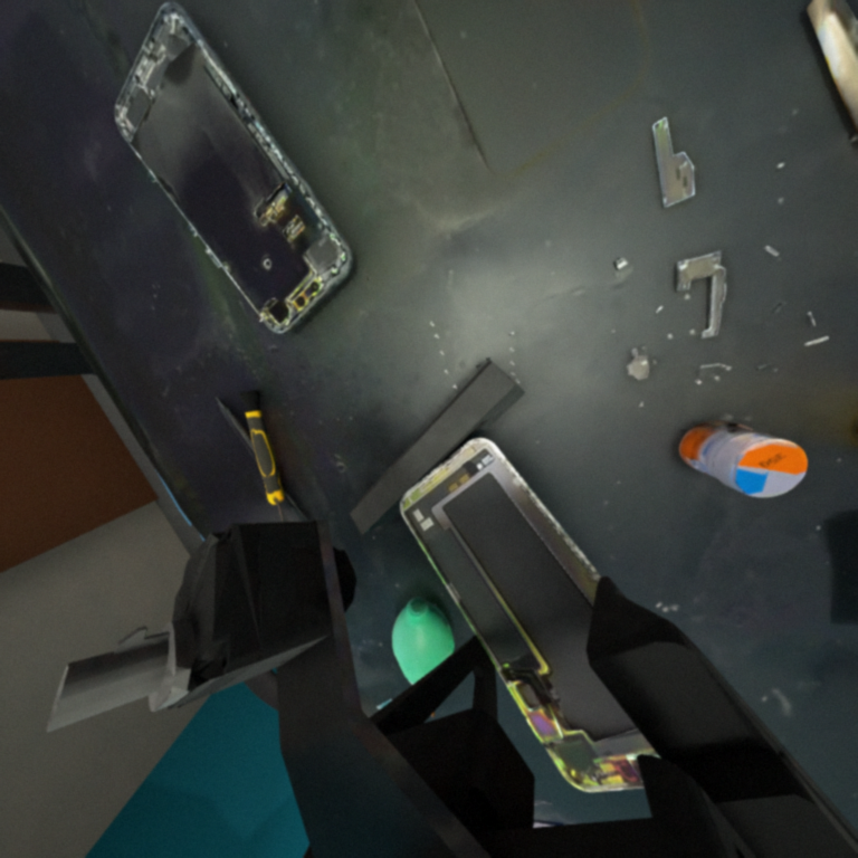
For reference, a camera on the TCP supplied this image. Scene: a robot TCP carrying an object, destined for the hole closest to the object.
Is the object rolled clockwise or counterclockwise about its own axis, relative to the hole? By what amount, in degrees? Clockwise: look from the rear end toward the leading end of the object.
Counterclockwise, 0.3°
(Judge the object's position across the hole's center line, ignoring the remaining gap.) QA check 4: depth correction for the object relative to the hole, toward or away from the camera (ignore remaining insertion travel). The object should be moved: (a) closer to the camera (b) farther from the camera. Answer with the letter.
b
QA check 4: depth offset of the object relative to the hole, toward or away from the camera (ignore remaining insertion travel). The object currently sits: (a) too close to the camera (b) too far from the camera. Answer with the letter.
a
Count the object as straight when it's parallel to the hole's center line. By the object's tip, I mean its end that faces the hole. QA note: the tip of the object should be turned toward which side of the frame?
Left
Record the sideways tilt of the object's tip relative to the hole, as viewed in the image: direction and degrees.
Right, 3.7°
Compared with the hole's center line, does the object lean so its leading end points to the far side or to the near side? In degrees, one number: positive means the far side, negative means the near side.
-3.4
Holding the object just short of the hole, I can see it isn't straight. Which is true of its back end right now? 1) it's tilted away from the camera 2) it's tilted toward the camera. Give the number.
1
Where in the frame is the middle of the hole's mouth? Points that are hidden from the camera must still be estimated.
(441, 463)
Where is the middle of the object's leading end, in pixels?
(434, 468)
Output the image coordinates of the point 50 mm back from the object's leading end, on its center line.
(485, 543)
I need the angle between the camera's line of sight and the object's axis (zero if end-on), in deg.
81.2°
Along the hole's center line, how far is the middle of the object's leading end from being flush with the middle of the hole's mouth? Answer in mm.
2.1 mm
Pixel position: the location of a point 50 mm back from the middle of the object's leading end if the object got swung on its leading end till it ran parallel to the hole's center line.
(490, 540)
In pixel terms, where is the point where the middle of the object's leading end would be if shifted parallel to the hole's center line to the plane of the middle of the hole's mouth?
(432, 465)
